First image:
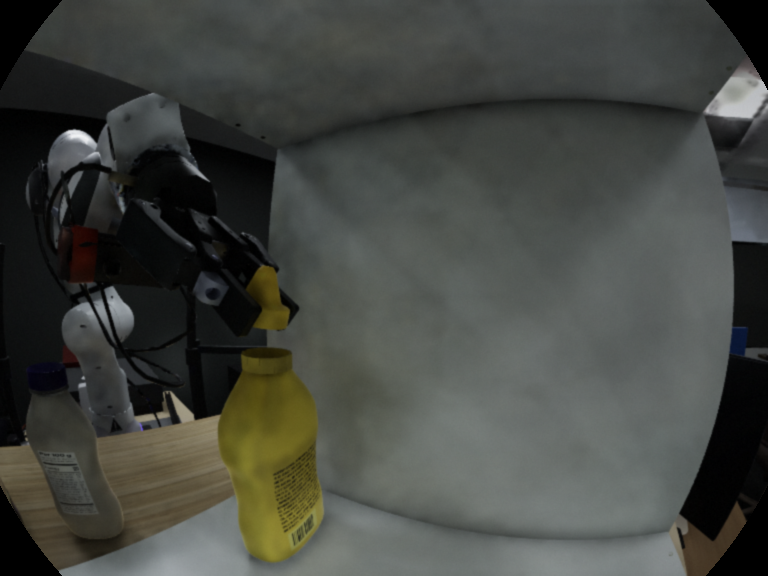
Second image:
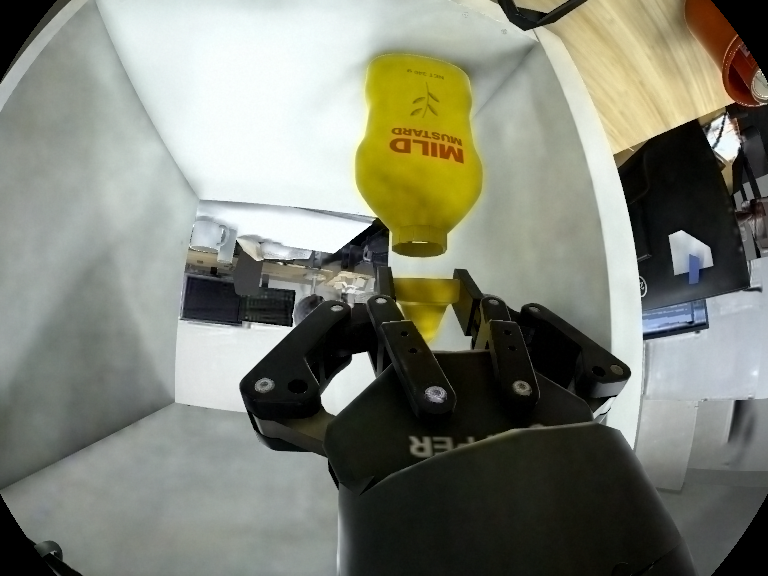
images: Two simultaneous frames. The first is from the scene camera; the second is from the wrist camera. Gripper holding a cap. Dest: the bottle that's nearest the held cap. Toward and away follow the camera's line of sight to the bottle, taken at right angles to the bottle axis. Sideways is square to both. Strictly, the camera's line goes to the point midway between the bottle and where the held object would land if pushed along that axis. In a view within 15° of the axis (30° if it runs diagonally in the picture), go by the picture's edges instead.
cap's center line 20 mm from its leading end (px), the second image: (423, 315)
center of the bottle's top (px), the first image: (266, 352)
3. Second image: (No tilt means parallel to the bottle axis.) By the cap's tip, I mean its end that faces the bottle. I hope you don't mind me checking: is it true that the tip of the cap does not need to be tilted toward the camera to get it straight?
Yes
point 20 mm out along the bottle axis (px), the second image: (418, 283)
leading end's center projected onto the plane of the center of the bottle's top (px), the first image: (258, 350)
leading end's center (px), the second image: (424, 278)
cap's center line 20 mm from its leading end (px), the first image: (263, 290)
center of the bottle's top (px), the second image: (419, 249)
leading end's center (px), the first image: (257, 321)
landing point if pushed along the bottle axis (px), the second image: (424, 246)
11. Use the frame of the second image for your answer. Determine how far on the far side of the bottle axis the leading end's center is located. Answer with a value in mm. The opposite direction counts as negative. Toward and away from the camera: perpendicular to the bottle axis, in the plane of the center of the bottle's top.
-7.4
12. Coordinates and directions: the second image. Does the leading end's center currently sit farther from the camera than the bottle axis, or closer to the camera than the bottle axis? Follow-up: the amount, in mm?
7.4 mm closer
